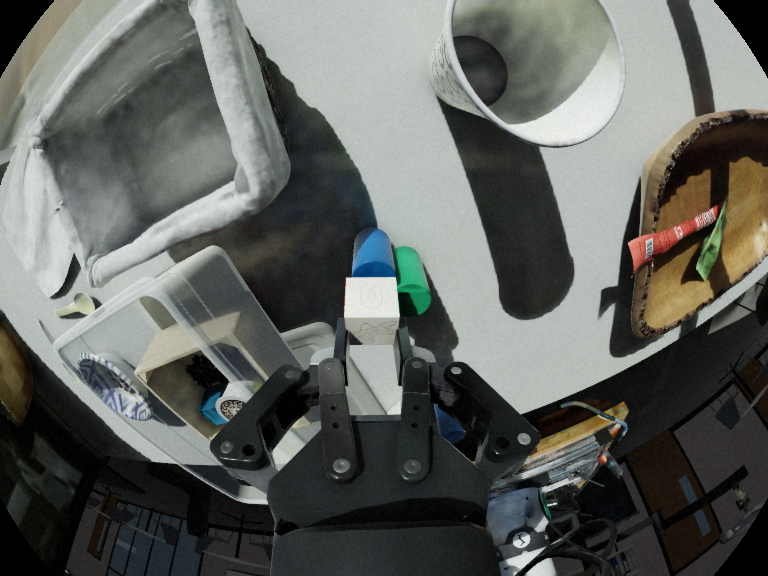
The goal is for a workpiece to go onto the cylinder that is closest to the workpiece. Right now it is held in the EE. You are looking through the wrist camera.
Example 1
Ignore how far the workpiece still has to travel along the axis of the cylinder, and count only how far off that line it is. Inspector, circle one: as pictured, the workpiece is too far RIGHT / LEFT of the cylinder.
Left
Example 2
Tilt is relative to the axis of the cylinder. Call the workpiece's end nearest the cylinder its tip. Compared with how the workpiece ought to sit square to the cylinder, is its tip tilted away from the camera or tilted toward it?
Toward it
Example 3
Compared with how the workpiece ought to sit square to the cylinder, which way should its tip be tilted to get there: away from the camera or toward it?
Away from the camera
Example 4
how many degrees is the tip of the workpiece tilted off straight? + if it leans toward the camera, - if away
+16°
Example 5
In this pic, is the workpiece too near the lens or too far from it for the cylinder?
Too far
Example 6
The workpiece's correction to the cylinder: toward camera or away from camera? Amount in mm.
Toward camera, 4.4 mm.
